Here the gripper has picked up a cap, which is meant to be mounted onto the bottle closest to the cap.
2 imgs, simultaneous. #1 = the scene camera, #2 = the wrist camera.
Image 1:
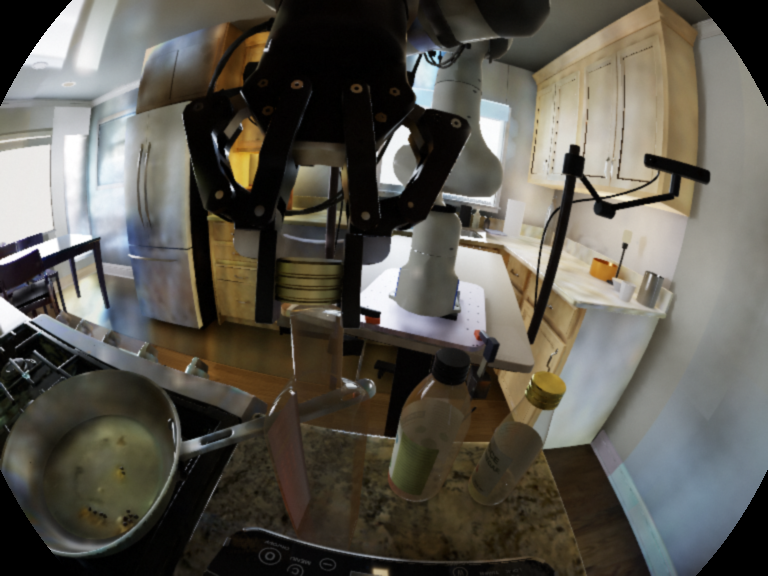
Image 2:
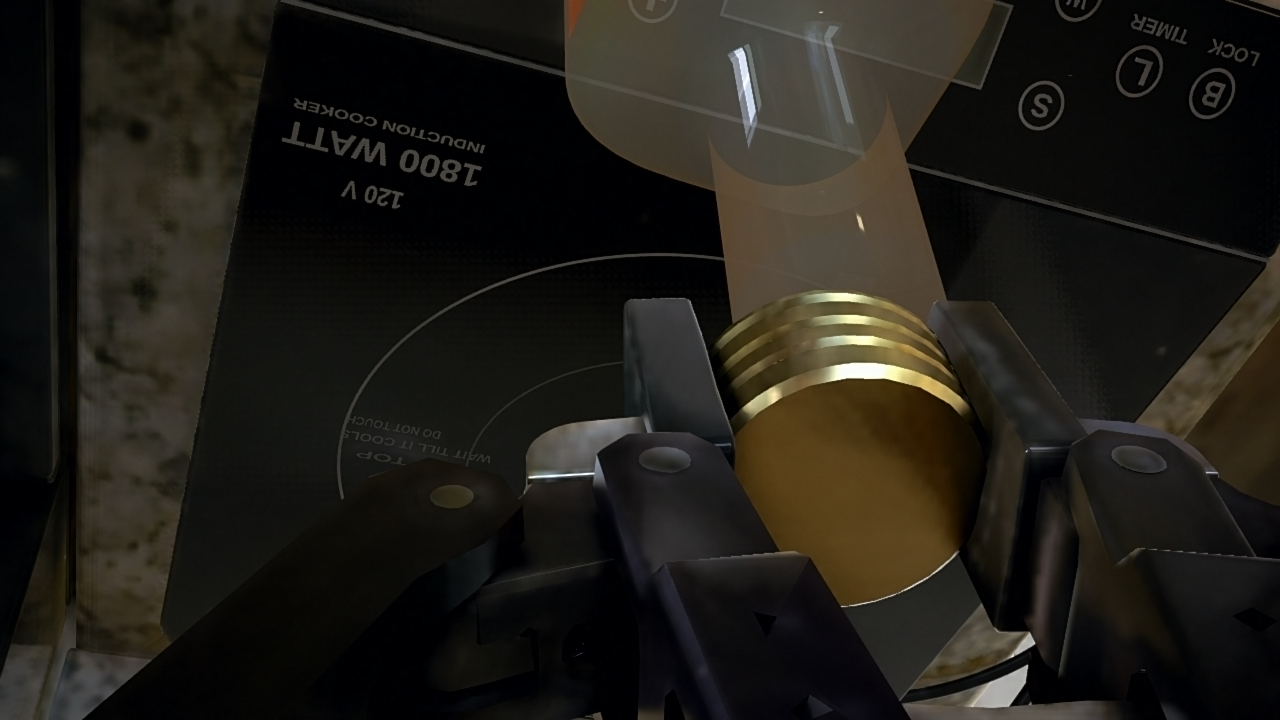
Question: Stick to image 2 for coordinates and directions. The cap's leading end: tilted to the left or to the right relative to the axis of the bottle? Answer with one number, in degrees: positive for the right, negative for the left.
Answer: -4
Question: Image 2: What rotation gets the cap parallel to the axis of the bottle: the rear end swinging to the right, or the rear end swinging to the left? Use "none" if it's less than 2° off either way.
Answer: left
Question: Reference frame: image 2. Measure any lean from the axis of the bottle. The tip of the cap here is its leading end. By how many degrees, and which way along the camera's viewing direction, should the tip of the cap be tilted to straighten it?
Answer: 13° toward the camera
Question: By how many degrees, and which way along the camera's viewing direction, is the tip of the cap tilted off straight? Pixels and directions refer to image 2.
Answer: 13° away from the camera
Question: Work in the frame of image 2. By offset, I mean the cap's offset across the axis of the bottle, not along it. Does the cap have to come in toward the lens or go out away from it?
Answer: in
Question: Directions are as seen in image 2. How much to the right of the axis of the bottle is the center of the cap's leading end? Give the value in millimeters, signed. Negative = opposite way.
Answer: -4.3
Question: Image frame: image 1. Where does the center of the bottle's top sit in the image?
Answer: (317, 313)
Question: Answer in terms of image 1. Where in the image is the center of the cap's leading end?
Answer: (308, 298)
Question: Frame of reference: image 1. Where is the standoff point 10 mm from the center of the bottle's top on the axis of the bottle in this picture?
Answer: (317, 293)
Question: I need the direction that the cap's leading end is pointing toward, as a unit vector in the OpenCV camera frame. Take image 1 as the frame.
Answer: [-0.07, 0.99, 0.14]
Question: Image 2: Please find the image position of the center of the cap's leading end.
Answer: (818, 410)
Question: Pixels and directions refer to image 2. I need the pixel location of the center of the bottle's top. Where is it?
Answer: (842, 333)
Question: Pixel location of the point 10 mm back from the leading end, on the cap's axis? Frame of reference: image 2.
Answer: (835, 461)
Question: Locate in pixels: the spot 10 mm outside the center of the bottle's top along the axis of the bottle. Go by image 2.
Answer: (855, 395)
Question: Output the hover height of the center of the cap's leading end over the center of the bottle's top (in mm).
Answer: 9.1
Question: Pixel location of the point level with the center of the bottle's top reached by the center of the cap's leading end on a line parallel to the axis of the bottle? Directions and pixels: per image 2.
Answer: (808, 353)
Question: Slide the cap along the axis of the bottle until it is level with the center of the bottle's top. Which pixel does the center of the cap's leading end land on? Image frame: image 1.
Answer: (309, 316)
